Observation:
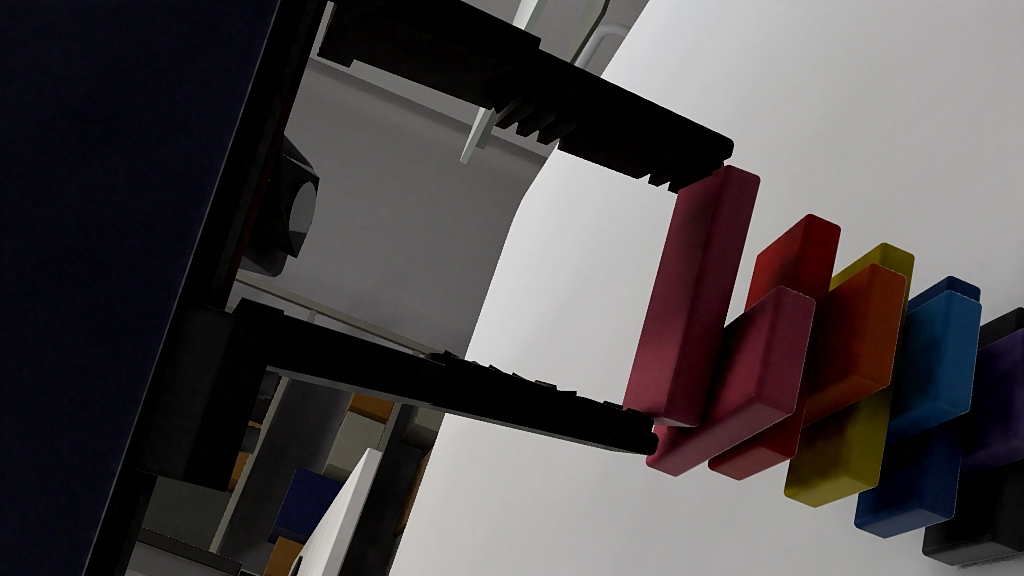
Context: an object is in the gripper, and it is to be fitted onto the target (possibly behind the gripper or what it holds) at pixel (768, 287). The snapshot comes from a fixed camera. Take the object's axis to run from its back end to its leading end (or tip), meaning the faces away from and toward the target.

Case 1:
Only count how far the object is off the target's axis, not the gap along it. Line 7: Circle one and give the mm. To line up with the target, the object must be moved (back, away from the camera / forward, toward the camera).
Back, away from the camera, 3 mm
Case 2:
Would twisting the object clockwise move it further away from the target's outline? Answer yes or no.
Yes
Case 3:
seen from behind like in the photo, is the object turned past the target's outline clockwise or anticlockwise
clockwise
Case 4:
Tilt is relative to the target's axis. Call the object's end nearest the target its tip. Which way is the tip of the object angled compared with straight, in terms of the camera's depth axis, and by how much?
Away from the camera, 6°
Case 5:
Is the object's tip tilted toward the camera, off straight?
No.
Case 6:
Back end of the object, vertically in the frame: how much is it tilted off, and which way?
3°, down
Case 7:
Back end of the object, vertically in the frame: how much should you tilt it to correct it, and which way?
3°, up
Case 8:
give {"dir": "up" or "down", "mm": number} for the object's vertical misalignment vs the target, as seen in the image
{"dir": "down", "mm": 7}
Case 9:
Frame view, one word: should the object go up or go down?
up
